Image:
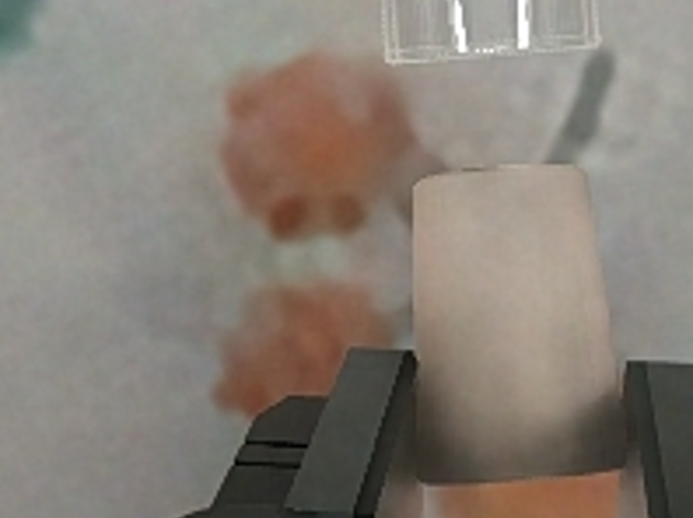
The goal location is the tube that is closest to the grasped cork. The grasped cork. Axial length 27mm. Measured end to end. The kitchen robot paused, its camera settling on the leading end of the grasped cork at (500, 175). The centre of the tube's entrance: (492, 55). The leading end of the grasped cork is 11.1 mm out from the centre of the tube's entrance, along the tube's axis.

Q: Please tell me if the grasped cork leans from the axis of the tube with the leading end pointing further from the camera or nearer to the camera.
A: Further
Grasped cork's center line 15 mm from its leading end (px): (513, 340)
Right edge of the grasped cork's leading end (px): (587, 169)
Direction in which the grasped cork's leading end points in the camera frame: [-0.08, -0.98, 0.16]
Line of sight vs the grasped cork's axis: 83°
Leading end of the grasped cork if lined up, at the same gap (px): (502, 176)
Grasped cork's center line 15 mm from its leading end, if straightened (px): (513, 338)
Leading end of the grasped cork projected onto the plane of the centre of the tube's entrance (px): (490, 55)
